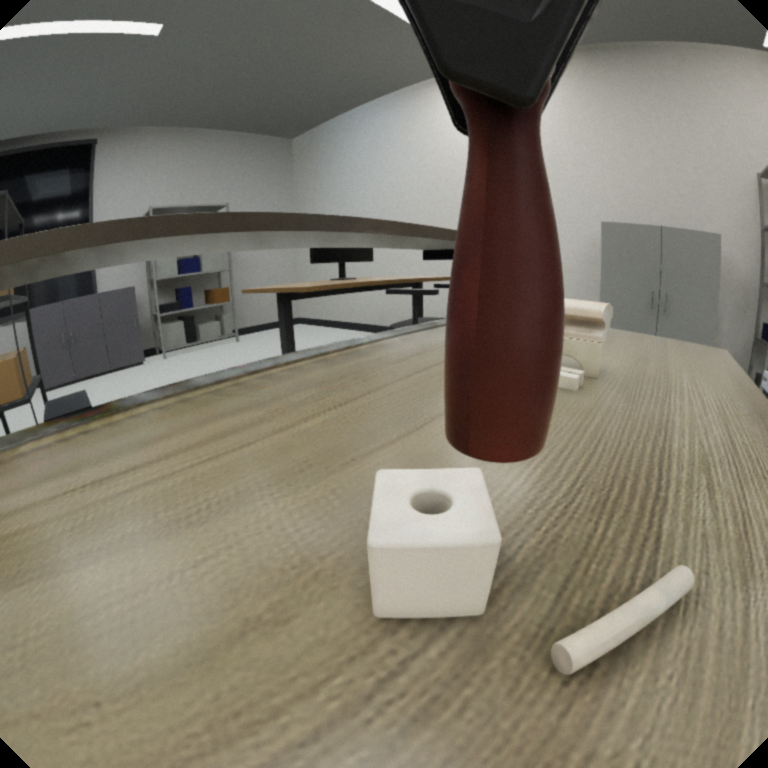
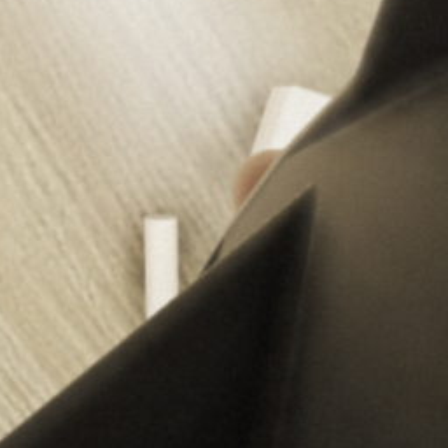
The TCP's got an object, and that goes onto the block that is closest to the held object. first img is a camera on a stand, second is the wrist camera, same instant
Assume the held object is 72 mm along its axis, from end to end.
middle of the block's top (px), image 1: x=432, y=499
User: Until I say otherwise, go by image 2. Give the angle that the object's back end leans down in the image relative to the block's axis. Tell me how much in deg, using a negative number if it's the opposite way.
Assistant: 1
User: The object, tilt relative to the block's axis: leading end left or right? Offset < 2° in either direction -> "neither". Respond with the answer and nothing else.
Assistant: neither
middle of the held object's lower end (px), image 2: x=274, y=191
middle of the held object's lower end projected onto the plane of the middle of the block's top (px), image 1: x=480, y=543
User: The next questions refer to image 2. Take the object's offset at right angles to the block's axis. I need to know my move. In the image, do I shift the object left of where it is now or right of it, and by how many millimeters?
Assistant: Right of it, 17.9 mm
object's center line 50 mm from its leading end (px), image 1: x=505, y=131
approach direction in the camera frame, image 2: [-0.15, -0.12, 0.98]
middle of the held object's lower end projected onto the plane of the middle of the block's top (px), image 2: x=257, y=177
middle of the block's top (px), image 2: x=331, y=161
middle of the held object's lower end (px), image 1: x=495, y=439
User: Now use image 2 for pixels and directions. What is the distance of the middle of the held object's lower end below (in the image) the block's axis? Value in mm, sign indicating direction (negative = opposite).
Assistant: 3.6
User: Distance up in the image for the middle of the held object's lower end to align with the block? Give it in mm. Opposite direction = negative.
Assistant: 3.6
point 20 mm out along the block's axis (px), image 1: x=435, y=424
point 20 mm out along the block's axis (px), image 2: x=354, y=169
